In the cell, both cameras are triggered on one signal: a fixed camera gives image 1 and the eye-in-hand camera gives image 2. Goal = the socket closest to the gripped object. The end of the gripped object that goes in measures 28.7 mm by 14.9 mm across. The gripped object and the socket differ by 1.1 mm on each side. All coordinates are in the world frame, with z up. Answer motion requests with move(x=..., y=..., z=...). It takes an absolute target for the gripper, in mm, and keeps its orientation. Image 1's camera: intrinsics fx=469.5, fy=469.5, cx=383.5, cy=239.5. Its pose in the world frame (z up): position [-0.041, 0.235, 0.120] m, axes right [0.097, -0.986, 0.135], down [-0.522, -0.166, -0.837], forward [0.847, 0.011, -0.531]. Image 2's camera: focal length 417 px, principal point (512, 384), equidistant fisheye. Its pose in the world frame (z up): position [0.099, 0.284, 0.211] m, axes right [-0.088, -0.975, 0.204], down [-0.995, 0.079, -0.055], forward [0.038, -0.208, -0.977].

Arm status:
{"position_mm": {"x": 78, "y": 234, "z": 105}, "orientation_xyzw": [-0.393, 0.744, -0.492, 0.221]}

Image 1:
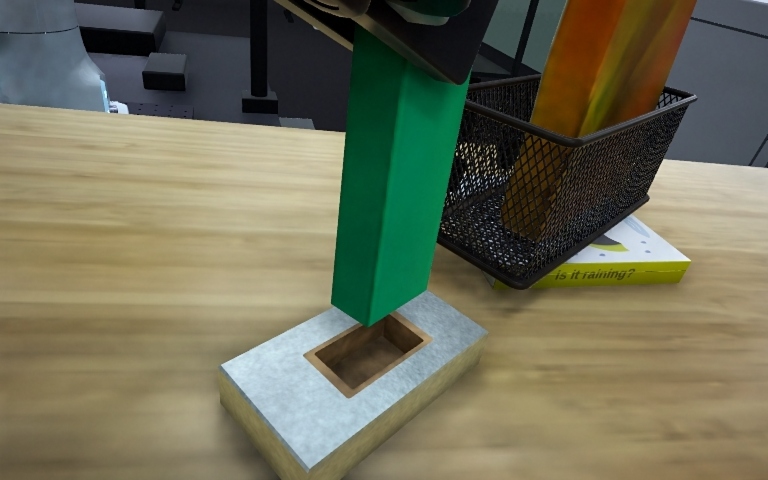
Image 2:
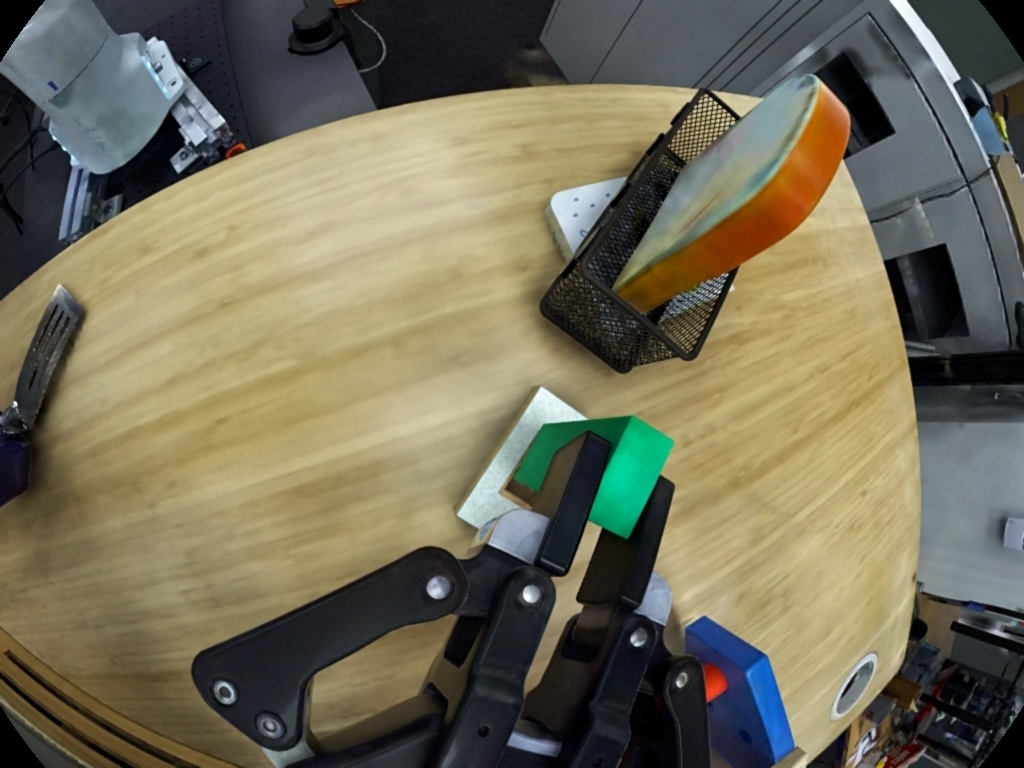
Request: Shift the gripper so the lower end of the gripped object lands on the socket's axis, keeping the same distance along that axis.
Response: move(x=70, y=234, z=105)
